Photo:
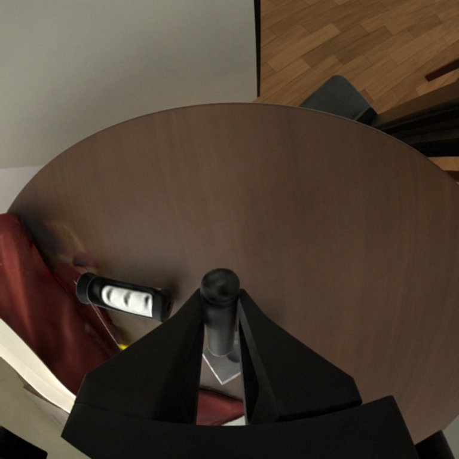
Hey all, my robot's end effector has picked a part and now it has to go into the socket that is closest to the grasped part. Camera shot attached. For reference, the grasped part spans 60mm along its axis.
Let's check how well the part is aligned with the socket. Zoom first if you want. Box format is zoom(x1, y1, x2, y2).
zoom(160, 270, 280, 390)
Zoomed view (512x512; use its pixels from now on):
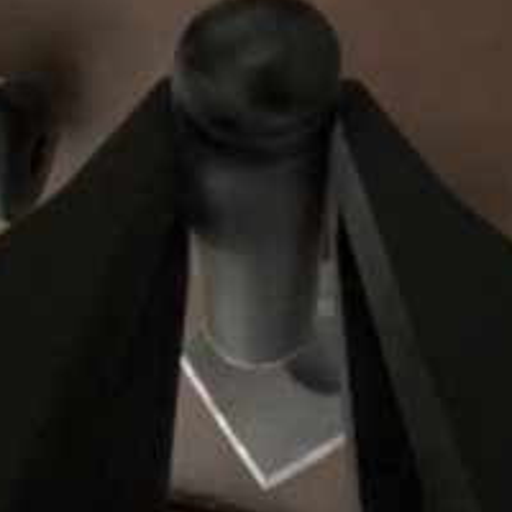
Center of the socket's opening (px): (333,346)
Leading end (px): (258,329)
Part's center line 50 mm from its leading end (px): (252,101)
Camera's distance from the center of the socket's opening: 17.0 cm
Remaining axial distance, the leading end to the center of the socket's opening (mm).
Hard to tell from nearly end-on: about 9 to 27 mm. A side view would settle it.
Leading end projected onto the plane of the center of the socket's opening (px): (261,363)
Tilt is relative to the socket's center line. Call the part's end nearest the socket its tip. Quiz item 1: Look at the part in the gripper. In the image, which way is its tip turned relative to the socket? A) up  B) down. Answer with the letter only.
B
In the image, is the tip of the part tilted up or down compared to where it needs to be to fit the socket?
down
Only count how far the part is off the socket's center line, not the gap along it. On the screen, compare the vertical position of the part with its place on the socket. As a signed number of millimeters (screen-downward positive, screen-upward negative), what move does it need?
-3.0 mm
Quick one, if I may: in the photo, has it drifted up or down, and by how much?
Down, 3.0 mm
